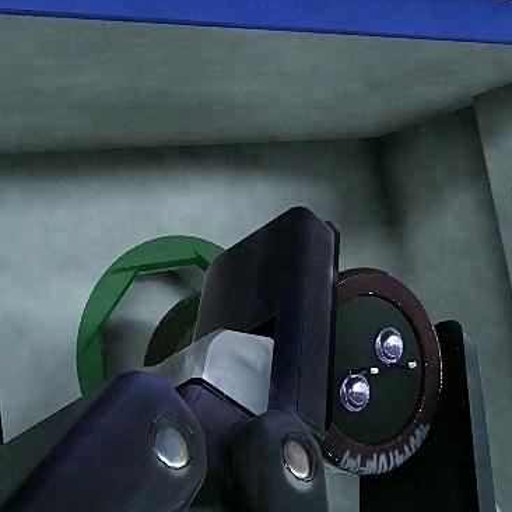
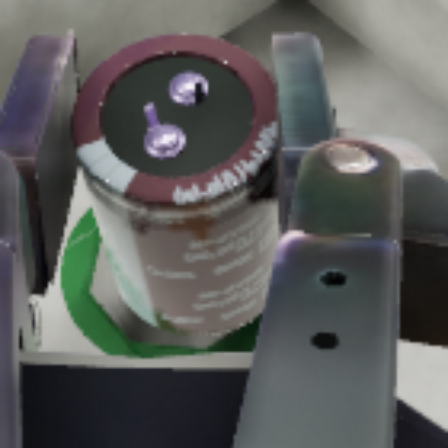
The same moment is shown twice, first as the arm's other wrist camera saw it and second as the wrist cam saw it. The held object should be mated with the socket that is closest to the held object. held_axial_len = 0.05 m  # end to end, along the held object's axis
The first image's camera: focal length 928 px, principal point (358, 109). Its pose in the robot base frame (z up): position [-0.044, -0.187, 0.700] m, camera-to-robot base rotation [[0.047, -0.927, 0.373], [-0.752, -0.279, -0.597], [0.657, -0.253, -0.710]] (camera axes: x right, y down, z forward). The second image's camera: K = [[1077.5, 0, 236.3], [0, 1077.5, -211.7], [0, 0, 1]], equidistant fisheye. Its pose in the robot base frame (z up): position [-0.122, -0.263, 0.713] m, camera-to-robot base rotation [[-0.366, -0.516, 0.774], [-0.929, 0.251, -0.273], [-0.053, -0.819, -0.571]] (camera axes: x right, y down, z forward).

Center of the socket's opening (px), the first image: (183, 348)
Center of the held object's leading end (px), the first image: (212, 372)
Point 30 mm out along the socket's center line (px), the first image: (276, 336)
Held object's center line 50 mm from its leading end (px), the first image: (391, 367)
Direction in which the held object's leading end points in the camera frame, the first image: [-0.65, 0.22, 0.73]
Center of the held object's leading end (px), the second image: (200, 262)
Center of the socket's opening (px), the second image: (179, 265)
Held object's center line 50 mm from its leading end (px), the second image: (173, 95)
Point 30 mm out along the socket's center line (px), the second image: (162, 174)
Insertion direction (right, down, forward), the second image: [0.05, 0.82, 0.57]
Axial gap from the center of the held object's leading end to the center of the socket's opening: 6.4 mm
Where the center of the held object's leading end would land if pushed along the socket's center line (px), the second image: (203, 279)
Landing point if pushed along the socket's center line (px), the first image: (194, 373)

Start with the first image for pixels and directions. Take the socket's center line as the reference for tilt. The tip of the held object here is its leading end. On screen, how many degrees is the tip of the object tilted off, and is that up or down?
2°, up

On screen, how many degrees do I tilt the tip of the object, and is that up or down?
2°, down

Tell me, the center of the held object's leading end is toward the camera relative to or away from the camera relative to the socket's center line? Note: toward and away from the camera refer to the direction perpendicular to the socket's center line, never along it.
Away

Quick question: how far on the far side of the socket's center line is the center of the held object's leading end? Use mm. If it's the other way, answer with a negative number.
1.9

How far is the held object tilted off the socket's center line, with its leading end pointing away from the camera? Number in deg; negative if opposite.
1

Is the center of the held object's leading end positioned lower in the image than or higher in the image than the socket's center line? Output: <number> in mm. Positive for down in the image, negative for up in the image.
4.9

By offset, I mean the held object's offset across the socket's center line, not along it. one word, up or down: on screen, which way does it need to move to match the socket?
up
